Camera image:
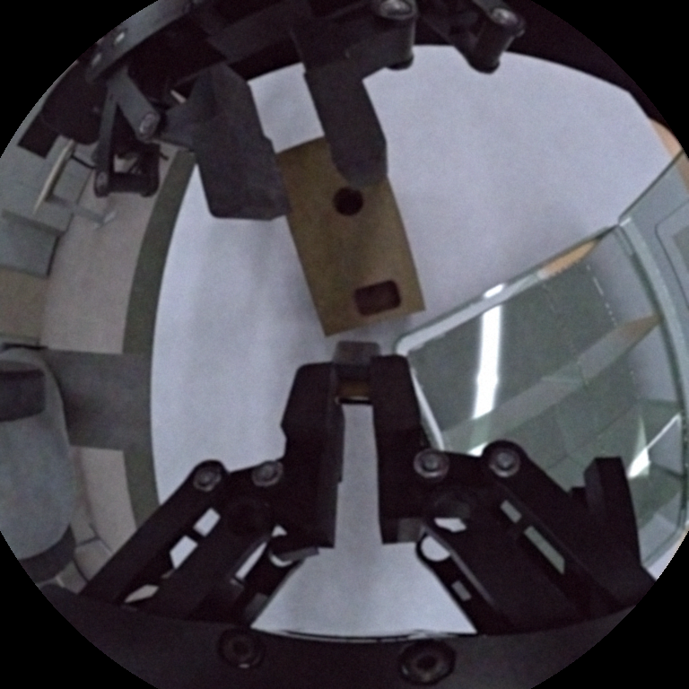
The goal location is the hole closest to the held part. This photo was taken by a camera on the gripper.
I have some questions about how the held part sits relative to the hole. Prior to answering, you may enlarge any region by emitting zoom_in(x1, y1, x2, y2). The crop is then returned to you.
zoom_in(280, 260, 460, 440)
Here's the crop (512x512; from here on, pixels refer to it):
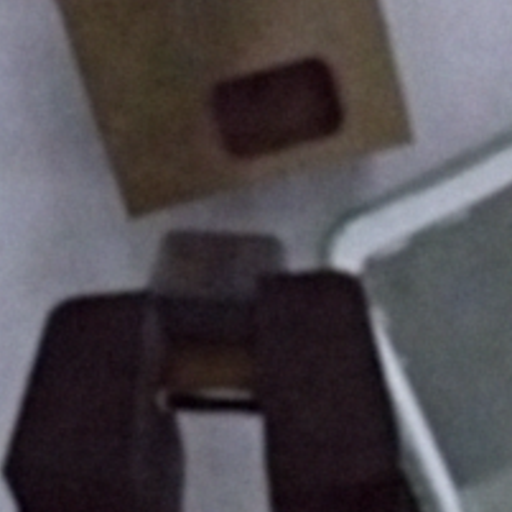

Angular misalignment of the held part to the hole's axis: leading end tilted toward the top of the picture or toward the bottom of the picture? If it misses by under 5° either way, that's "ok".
ok

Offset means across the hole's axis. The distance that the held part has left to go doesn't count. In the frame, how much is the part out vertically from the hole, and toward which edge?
10.3 mm, toward the bottom edge

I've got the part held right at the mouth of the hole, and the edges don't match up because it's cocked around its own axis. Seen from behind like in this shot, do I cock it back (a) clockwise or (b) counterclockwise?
b

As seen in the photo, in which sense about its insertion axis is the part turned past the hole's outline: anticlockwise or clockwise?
clockwise

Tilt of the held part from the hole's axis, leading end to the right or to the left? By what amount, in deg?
0°

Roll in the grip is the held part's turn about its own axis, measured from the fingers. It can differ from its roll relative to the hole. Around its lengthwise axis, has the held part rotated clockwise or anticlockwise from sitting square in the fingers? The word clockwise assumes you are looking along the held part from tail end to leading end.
clockwise
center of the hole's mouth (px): (277,108)
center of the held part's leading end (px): (221,264)
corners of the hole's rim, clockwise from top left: (204,86), (328,51), (349,132), (228,165)
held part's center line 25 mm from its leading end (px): (212,397)
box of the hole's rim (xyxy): [204, 51, 349, 165]
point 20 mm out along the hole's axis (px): (285,138)

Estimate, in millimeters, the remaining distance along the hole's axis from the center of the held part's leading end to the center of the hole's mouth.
Hard to tell when looking along the axis: about 25 to 37 mm. A look from the side would settle it.
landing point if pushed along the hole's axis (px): (228,179)
